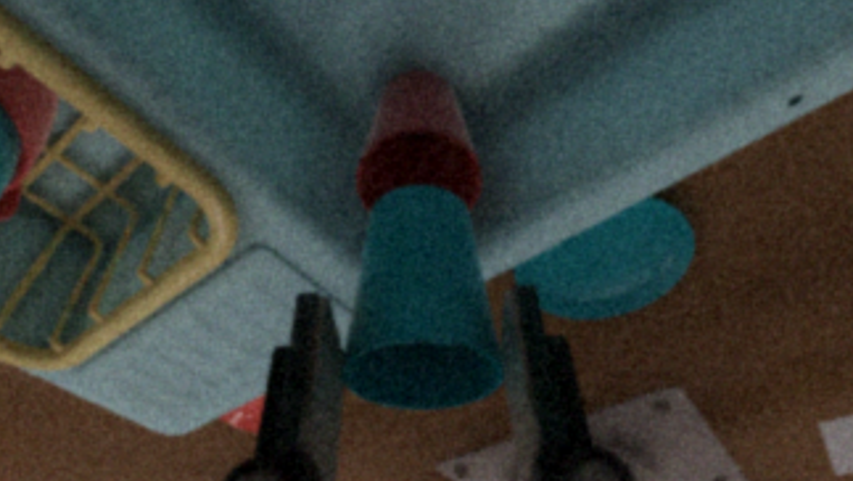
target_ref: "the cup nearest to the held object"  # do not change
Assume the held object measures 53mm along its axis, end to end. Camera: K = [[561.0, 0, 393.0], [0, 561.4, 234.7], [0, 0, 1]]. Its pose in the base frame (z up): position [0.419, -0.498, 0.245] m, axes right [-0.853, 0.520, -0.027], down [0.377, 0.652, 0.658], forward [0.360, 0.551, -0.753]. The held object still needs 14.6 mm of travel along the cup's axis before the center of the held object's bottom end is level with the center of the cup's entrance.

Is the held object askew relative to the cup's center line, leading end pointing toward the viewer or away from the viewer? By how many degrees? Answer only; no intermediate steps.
toward, 10°

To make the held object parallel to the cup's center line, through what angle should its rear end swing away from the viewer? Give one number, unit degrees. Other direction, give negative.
-10

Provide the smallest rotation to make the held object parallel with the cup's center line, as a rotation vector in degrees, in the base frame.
[9, -5, 0]

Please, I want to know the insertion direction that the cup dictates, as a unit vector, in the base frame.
[0.00, 0.00, -1.00]

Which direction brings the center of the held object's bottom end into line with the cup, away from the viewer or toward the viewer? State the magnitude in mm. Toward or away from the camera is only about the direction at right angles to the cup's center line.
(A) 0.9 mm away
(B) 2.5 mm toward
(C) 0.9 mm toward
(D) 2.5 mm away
B

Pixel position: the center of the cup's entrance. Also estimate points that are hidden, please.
(418, 184)

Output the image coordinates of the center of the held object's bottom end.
(419, 218)

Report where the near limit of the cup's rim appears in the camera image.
(418, 132)

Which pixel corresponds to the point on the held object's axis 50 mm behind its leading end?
(422, 366)

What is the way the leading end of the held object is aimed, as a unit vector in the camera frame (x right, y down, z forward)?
[0.01, -0.78, 0.62]

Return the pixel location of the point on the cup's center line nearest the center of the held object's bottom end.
(419, 212)

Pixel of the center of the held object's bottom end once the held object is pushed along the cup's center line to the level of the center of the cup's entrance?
(419, 190)

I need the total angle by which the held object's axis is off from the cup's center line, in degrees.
10°
